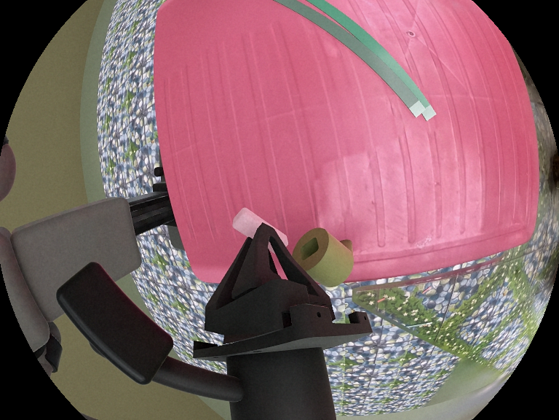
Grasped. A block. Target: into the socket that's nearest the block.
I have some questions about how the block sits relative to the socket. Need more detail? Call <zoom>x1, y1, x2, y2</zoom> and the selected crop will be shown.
<zoom>220, 190, 350, 320</zoom>
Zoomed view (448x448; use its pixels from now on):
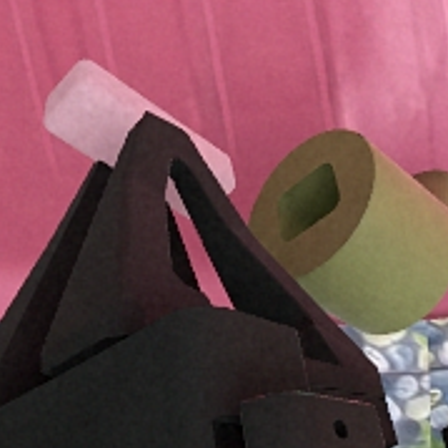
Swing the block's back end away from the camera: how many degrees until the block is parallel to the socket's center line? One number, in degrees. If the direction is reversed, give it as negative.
1
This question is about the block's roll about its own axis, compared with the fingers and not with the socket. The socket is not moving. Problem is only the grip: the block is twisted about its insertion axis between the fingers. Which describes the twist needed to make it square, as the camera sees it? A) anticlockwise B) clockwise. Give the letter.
B
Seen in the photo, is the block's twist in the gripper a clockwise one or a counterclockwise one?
It's a counterclockwise twist.
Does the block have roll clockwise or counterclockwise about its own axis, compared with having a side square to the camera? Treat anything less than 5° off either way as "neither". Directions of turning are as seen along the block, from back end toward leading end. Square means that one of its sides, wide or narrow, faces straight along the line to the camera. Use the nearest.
Clockwise
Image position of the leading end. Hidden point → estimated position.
(215, 191)
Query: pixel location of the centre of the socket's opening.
(307, 201)
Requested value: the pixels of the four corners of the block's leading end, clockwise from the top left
(192, 194), (232, 157), (240, 188), (197, 226)
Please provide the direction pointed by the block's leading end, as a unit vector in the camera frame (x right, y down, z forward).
[0.73, 0.55, 0.41]
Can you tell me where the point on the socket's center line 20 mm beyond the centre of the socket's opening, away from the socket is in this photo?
(258, 167)
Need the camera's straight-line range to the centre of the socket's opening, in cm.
19.4 cm
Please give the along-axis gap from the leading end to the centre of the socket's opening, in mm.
26.9
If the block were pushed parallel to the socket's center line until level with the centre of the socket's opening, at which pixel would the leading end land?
(284, 236)
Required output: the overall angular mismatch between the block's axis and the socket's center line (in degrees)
1
